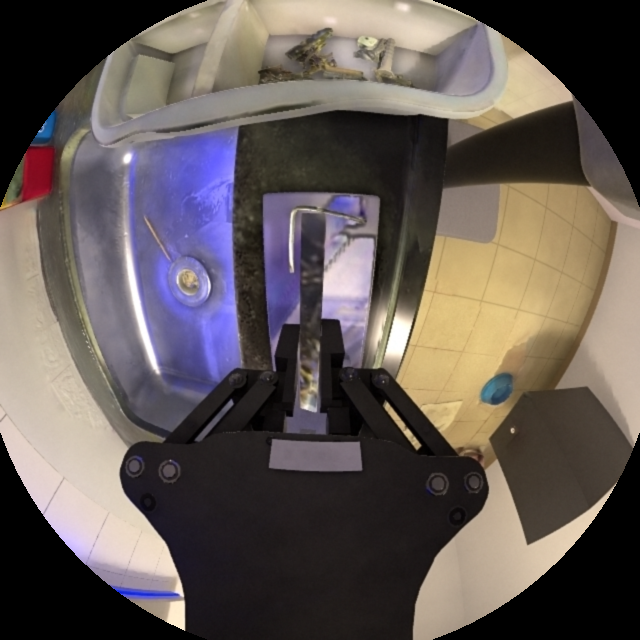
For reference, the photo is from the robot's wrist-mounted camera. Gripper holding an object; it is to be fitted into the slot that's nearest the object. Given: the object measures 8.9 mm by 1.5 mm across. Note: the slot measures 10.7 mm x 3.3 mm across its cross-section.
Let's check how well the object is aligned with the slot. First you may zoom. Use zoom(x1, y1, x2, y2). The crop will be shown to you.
zoom(250, 360, 370, 480)
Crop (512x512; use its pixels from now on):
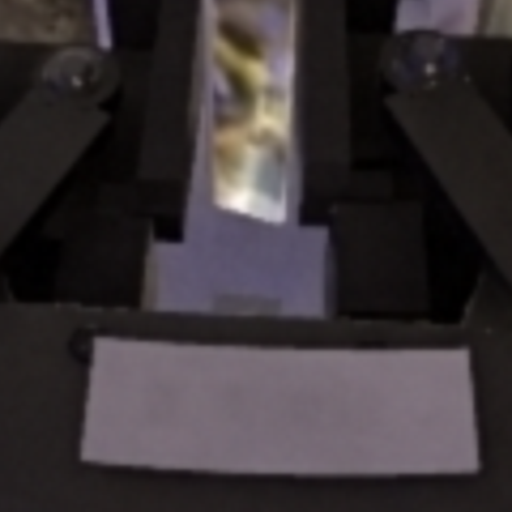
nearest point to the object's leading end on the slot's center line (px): (237,176)
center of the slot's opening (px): (244,304)
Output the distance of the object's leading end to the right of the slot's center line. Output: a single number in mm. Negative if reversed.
1.3
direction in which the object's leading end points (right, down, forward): [-0.04, 0.89, 0.46]
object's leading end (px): (249,211)
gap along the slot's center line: 28.2 mm
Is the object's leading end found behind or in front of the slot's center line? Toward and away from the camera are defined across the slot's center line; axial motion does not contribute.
in front
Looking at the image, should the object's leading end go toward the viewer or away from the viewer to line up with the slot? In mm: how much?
6.1 mm away
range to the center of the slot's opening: 15.1 cm
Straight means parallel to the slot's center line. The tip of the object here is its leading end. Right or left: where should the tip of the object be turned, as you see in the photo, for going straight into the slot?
right
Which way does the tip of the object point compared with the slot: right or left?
Left
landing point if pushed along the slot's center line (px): (255,337)
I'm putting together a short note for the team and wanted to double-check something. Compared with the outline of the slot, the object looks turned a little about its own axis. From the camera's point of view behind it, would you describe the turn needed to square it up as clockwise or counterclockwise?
Counterclockwise
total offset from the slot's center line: 6.2 mm
